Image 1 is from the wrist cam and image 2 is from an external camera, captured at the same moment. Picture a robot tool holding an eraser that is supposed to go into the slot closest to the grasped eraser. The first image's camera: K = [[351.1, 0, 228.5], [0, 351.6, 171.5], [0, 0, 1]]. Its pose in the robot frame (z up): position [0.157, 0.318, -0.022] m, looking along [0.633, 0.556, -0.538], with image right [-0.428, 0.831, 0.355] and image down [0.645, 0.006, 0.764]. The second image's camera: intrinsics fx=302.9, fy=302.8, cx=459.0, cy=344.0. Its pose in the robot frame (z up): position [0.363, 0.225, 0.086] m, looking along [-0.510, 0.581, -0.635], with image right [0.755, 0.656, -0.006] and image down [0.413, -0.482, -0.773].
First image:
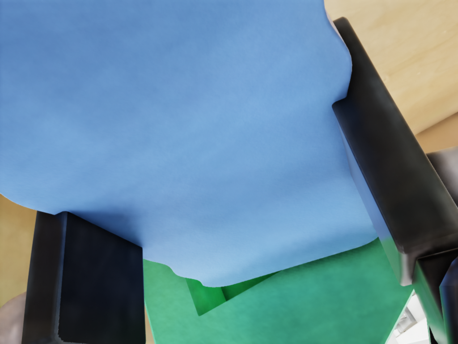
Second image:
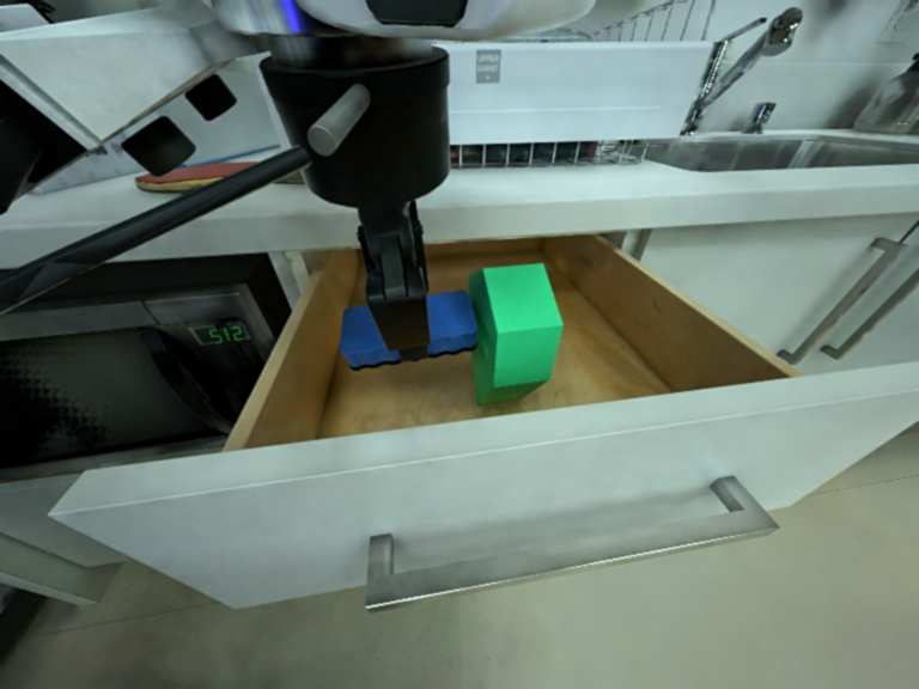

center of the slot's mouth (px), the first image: (255, 243)
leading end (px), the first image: (283, 232)
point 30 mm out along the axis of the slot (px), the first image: (217, 215)
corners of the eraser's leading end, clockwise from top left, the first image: (214, 223), (342, 178), (370, 245), (224, 287)
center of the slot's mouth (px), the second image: (479, 327)
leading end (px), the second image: (473, 318)
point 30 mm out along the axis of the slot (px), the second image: (444, 331)
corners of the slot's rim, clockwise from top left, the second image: (472, 298), (489, 335), (487, 359), (472, 321)
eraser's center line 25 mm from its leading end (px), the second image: (444, 323)
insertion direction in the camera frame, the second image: [0.98, -0.12, 0.14]
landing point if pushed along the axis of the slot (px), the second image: (477, 317)
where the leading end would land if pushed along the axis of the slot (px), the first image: (286, 235)

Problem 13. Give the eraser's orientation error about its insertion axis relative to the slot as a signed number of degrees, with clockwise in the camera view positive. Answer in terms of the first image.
12.4°

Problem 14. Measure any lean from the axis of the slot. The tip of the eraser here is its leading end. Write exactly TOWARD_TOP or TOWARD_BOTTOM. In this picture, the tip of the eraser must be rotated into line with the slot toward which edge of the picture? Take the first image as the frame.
TOWARD_TOP

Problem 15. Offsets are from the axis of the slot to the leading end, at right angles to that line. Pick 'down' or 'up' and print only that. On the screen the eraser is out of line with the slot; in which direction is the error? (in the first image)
up

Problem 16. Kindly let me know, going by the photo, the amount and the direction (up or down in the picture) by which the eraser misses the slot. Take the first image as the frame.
Up, 1 mm

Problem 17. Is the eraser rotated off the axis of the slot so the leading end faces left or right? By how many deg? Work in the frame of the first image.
1.0° right

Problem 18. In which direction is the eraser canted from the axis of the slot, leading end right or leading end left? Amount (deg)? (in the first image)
1.0° right

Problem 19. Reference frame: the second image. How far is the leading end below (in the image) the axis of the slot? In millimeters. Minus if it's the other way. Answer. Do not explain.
-8

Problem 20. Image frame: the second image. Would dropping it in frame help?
Yes
